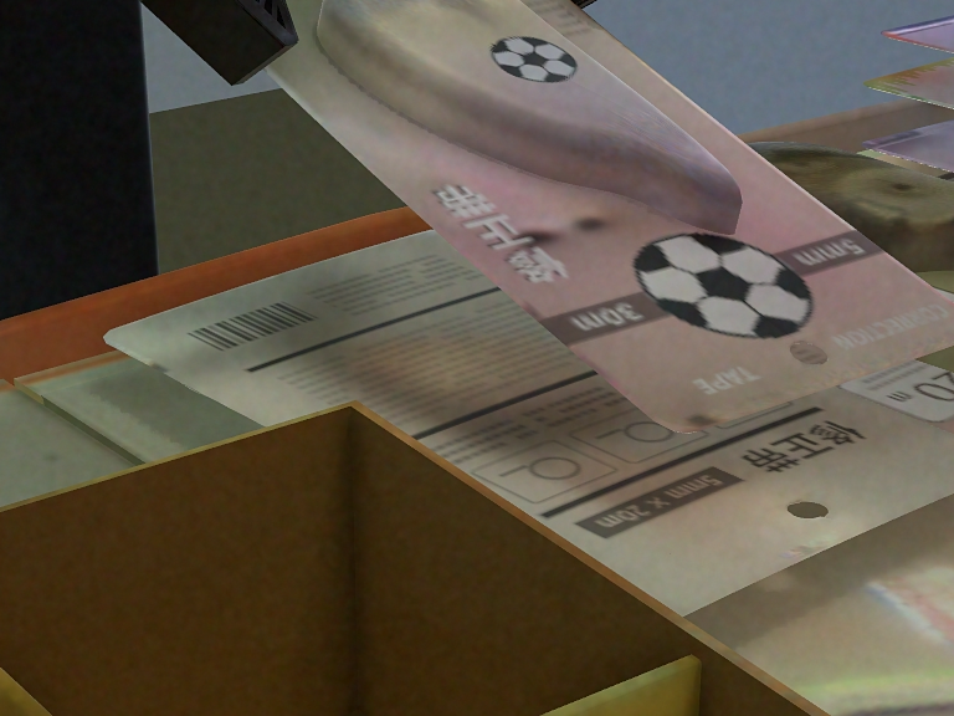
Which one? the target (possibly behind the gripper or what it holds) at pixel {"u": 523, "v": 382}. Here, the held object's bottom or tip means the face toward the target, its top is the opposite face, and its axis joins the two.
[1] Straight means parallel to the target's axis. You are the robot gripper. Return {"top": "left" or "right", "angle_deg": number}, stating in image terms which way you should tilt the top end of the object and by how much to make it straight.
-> {"top": "left", "angle_deg": 11}

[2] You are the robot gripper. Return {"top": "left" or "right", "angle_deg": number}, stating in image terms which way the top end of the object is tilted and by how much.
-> {"top": "right", "angle_deg": 11}

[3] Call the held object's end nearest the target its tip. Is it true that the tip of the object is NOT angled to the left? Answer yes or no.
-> no

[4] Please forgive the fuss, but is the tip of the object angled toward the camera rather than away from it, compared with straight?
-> No

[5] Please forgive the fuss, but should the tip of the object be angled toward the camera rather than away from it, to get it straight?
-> Yes

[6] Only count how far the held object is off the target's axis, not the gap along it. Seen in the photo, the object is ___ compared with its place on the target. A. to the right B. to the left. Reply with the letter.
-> A

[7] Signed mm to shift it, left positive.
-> 5 mm

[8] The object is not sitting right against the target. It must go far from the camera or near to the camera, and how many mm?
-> Near to the camera, by 28 mm.

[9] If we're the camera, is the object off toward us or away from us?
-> away from us

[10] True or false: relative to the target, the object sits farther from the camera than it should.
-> True
